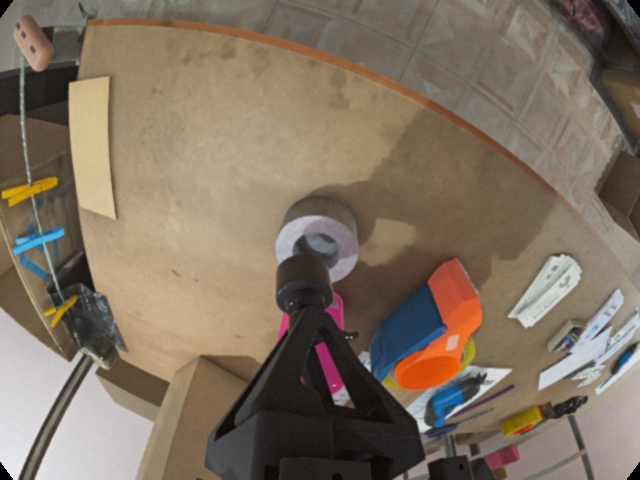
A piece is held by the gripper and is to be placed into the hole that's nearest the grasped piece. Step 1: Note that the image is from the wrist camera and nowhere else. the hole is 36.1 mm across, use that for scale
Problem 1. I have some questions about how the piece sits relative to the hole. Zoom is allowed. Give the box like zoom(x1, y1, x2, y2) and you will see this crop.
zoom(210, 200, 360, 350)
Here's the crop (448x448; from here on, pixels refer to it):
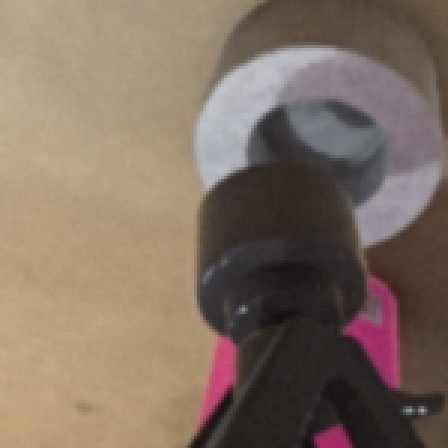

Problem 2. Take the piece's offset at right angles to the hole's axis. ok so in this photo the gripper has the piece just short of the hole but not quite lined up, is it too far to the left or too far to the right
too far to the left

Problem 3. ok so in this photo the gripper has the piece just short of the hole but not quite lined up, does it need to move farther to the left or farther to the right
farther to the right

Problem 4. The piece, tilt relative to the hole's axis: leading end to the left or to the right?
Left

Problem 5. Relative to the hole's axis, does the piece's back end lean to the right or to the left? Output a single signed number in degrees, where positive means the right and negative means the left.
10.0

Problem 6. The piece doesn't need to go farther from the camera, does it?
Yes, it does.
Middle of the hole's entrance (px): [317, 159]
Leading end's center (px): [275, 224]
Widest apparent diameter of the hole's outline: 144 px
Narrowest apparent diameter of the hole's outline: 118 px
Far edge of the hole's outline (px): [308, 215]
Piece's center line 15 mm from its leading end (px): [280, 274]
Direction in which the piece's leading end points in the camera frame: [-0.11, -0.59, 0.80]
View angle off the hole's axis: 34.8°
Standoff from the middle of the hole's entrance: 29.1 mm
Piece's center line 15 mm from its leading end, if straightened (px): [268, 270]
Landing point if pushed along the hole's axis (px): [288, 150]
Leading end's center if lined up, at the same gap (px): [308, 233]
